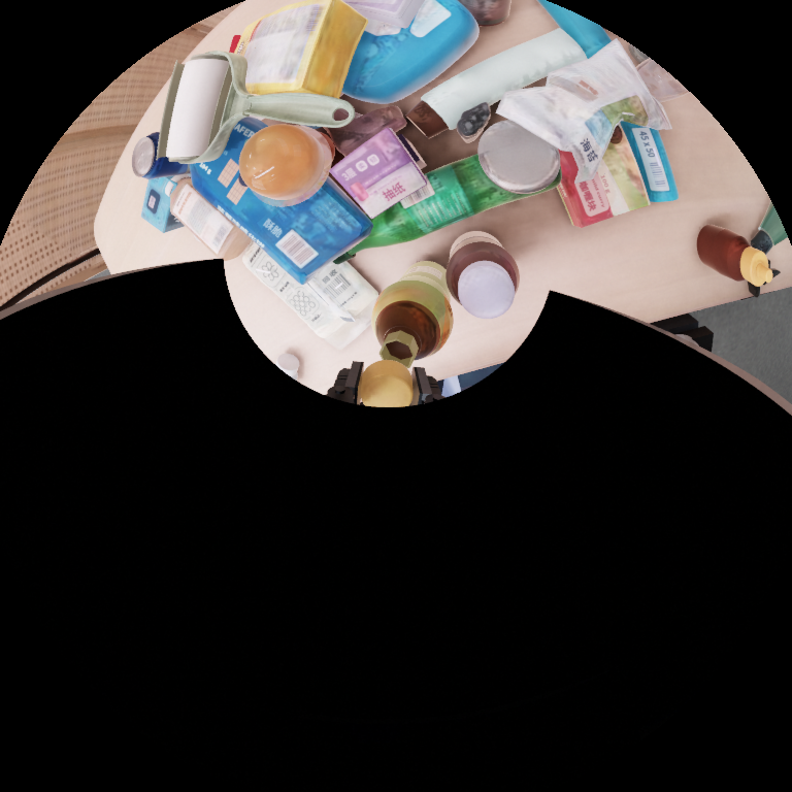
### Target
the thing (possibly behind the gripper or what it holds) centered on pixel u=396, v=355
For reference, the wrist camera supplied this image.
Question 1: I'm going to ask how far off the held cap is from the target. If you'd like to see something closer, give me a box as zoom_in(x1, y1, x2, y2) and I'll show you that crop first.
zoom_in(340, 310, 450, 420)
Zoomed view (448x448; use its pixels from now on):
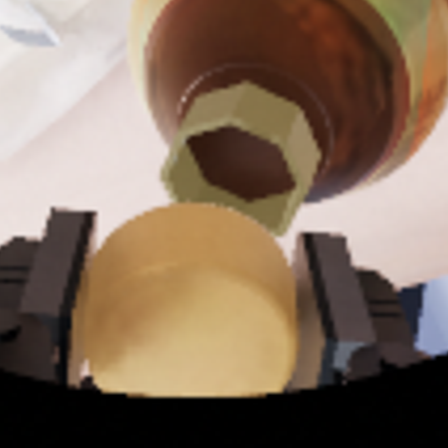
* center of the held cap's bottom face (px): (191, 286)
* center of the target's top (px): (232, 184)
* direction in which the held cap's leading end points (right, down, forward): [-0.01, -0.63, 0.78]
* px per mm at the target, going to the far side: 5.0
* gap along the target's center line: 27.8 mm
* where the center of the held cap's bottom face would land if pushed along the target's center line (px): (231, 192)

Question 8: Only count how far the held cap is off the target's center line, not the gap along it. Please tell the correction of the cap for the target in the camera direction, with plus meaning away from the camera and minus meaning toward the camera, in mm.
-1.6 mm

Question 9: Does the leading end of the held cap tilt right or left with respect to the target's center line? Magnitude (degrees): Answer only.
13 degrees left
